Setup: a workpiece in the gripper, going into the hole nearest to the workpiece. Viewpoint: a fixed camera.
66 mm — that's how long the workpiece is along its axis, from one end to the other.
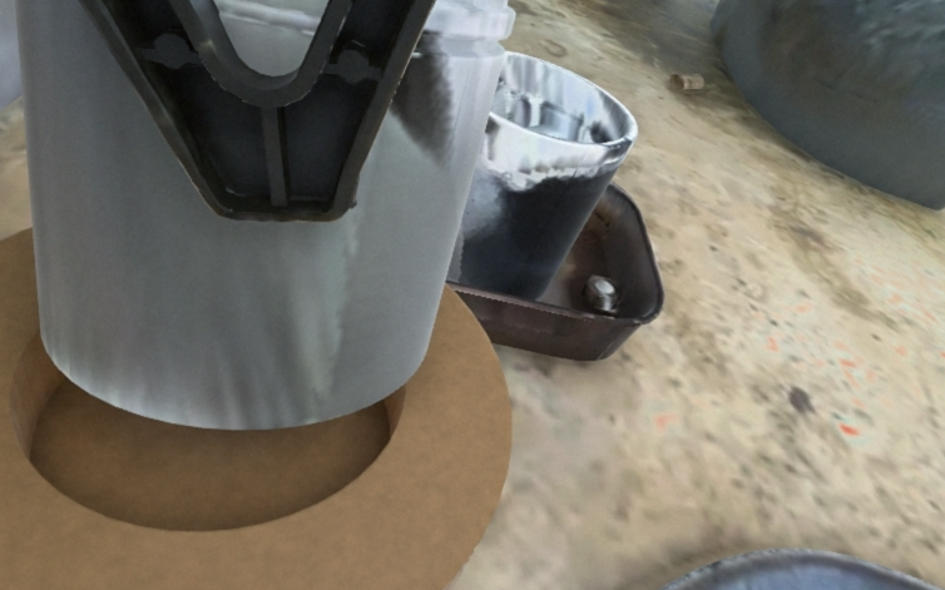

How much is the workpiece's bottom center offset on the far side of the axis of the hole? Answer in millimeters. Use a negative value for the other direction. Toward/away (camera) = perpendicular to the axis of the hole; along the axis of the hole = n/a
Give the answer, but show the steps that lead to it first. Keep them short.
Bottom at (255, 313), hole at (229, 367)
Gap along the axis ≈ 8.5 mm
Pushed straight in, it lands at (253, 347)
Its miss has a component of 20.8 px further from the camera
Scale that way ≈ 4.35 px/mm
Offset = 20.8 / 4.35 = 4.8 mm
Final answer: +4.8
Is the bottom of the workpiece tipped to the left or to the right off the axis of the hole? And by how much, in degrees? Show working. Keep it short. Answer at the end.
Bottom at (255, 313)
30 mm back along its center line: (266, 140)
If it were straight, that would be at (264, 160)
The difference has a component of 2.3 px to the right
At about 7.49 px/mm, that's 2.3 / 7.49 = 0.3 mm
Its rear end leans asin(0.3 / 30) = 1° that way, so its bottom points to the left
Final answer: Left, 1 degree
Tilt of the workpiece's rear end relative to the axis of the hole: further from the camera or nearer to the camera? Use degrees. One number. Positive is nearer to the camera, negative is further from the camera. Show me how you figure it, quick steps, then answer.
If it were straight, the workpiece would be seen about 45° from end-on
It's seen about 57° from end-on
Its rear end leans 57 - 45 = 12° further from the camera, so its bottom points nearer to the camera
Final answer: -12
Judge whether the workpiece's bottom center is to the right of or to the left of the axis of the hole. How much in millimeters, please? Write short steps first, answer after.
Bottom at (255, 313), hole at (229, 367)
Gap along the axis ≈ 8.5 mm
Pushed straight in, it lands at (253, 347)
Its miss has a component of 22.4 px to the right
Scale that way ≈ 6.16 px/mm
Offset = 22.4 / 6.16 = 3.6 mm
Final answer: Right, 3.6 mm
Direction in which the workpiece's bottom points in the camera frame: [-0.23, 0.85, 0.47]
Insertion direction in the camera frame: [-0.27, 0.72, 0.63]
